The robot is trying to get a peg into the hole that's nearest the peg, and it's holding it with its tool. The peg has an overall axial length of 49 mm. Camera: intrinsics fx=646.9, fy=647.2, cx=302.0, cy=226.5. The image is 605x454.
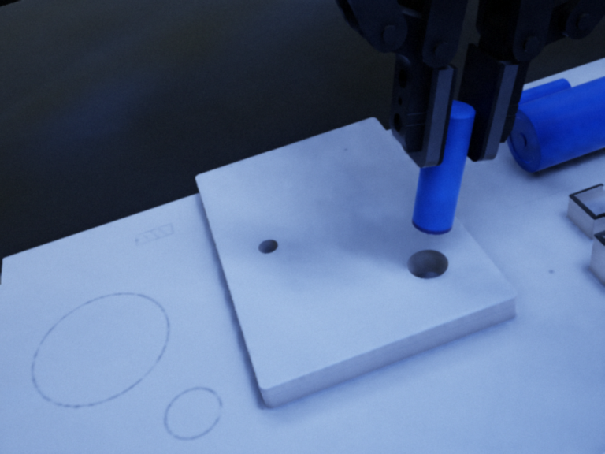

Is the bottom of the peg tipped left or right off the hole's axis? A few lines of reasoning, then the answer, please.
Bottom at (431, 224)
30 mm back along its center line: (443, 156)
If it were straight, that would be at (427, 163)
The difference has a component of 16.9 px right
At about 2.77 px/mm, that's 16.9 / 2.77 = 6.1 mm
Its back end leans asin(6.1 / 30) = 12° that way, so its bottom points left
Answer: left
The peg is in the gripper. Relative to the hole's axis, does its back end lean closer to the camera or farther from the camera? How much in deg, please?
9° farther
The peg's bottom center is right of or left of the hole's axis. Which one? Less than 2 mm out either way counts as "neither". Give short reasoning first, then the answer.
Bottom at (431, 224), hole at (427, 263)
Gap along the axis ≈ 21.4 mm
Pushed straight in, it lands at (434, 262)
Its miss has a component of 7.0 px right
Scale that way ≈ 2.44 px/mm
Offset = 7.0 / 2.44 = 2.9 mm
Answer: right
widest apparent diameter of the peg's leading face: 41 px
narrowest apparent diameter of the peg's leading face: 22 px
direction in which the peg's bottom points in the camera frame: [-0.04, 0.83, 0.56]
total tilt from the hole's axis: 15°
